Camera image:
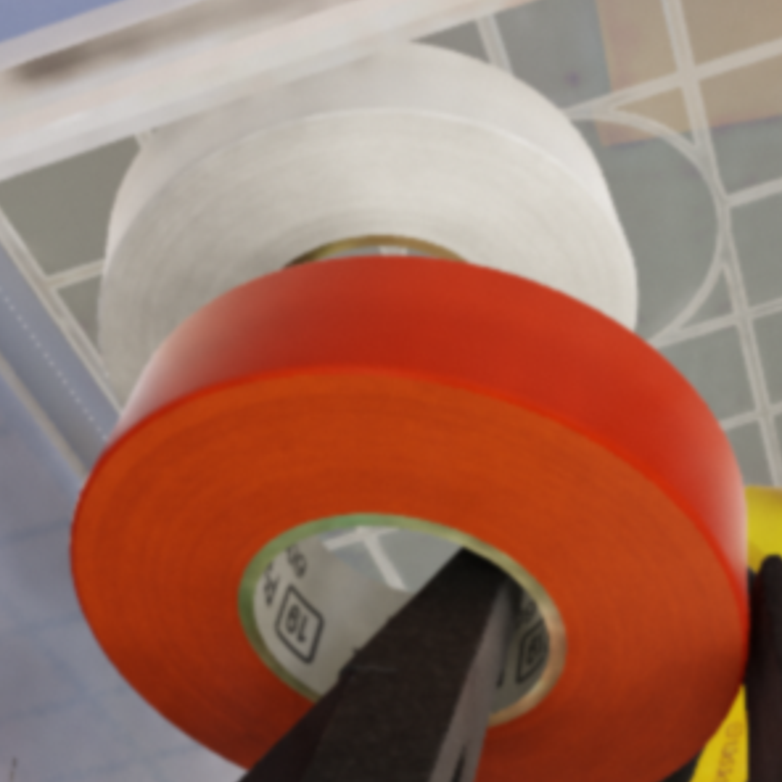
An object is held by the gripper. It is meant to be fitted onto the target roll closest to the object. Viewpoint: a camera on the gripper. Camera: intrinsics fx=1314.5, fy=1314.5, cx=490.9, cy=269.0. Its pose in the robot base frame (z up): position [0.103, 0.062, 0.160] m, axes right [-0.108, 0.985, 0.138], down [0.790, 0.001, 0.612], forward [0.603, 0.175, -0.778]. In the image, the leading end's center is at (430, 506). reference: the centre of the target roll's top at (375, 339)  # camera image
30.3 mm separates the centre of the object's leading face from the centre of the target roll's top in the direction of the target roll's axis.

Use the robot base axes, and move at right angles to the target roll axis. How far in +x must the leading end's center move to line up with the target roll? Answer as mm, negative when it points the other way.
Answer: -0.2

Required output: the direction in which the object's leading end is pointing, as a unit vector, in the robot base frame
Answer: [0.01, 0.28, -0.96]

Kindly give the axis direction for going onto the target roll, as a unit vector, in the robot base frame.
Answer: [0.00, 0.00, -1.00]

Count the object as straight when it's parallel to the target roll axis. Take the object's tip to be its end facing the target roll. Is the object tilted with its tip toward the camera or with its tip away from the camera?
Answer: It's tilted 3° with its tip away from the camera.

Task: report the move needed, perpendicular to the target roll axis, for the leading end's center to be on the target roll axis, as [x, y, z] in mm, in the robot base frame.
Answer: [-0.2, -4.4, 0.0]

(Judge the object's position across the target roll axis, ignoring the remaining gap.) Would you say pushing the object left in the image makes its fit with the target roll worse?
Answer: No

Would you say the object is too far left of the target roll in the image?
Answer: No

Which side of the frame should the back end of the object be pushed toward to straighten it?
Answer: Right

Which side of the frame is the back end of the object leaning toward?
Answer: Left

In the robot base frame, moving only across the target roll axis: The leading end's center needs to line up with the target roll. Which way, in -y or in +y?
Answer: -y

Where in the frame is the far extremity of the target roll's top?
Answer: (399, 519)

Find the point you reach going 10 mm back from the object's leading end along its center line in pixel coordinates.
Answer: (414, 570)

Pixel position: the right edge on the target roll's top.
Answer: (641, 306)

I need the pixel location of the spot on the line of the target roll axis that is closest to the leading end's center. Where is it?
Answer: (393, 506)

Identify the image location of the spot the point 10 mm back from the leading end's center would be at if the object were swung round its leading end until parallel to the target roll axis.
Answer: (439, 572)

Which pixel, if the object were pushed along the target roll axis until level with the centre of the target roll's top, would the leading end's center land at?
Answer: (407, 340)
